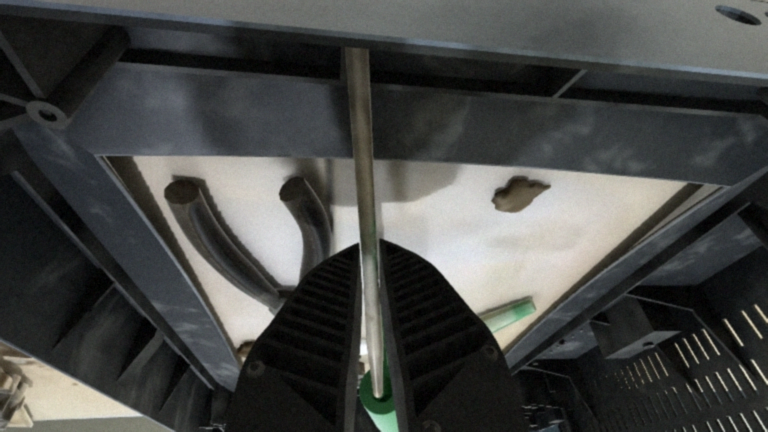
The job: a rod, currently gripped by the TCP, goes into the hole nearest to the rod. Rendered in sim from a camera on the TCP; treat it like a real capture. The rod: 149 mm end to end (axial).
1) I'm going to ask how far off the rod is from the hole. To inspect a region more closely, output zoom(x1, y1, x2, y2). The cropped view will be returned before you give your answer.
zoom(320, 322, 430, 432)
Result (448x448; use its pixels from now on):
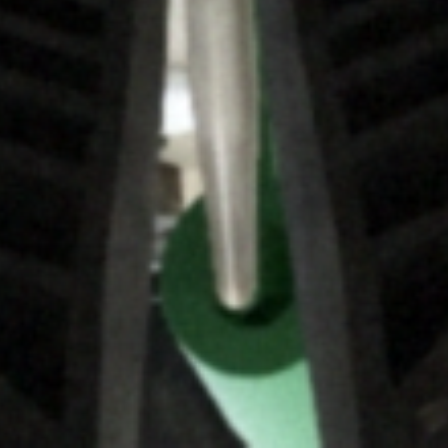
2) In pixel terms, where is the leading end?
[236, 289]
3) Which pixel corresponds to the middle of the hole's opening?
[252, 272]
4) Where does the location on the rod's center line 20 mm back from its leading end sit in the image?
[230, 190]
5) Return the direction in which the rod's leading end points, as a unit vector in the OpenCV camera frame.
[0.02, 0.80, 0.60]
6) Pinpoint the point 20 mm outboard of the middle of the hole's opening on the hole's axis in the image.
[234, 226]
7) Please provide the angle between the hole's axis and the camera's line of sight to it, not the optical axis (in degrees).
13.9
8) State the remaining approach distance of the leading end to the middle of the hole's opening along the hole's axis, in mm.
Can't tell exactly when looking along the axis: about 5 to 25 mm. A look from the side would help.
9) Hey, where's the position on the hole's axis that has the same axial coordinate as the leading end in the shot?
[244, 252]
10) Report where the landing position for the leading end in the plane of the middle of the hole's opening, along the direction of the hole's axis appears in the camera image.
[244, 308]
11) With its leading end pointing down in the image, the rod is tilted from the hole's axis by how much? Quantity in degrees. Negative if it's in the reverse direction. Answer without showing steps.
14.6
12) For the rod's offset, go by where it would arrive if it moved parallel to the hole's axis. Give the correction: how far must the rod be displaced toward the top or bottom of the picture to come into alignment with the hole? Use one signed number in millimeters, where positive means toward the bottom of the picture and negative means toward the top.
-3.8 mm
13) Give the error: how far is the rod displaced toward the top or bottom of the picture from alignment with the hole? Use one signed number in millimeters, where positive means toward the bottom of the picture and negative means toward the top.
+3.8 mm
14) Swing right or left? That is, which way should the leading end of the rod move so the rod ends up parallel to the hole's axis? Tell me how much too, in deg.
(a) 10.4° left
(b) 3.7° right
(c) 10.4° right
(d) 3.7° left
b
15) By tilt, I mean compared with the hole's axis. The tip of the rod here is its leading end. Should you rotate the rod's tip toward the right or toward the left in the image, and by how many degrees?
Toward the right, 3.7°
